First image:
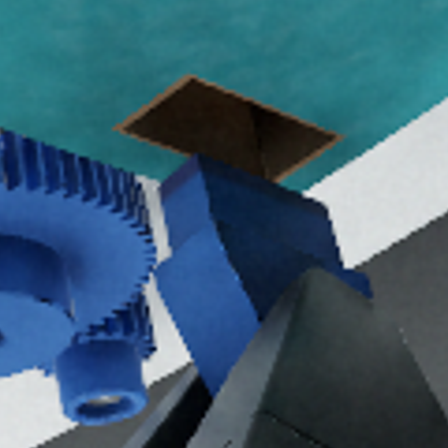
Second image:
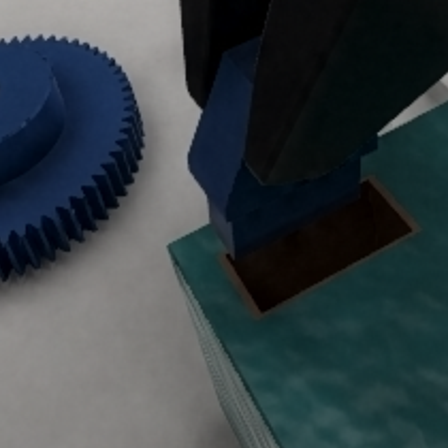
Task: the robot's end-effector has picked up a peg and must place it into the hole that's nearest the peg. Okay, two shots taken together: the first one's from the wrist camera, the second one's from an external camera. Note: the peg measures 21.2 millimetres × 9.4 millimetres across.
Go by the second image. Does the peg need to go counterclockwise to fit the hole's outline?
No

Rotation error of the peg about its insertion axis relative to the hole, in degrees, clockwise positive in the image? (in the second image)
-3

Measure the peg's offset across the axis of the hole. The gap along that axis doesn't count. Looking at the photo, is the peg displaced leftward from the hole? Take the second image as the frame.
Yes

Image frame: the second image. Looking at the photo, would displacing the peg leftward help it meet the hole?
No

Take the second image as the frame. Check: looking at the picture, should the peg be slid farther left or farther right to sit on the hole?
Farther right

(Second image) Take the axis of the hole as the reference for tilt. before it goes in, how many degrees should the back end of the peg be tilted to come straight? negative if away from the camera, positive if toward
-2°

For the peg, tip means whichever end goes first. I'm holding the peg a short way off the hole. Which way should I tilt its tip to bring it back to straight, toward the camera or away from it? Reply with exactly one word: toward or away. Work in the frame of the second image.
toward

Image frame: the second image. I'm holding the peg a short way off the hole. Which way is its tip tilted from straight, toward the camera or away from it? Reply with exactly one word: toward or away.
away

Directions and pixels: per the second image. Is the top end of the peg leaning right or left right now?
Right

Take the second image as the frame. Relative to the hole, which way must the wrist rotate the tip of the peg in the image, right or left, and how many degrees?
Right, 7 degrees

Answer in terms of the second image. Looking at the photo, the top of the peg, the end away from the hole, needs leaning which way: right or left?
left

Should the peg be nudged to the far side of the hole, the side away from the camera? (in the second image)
No
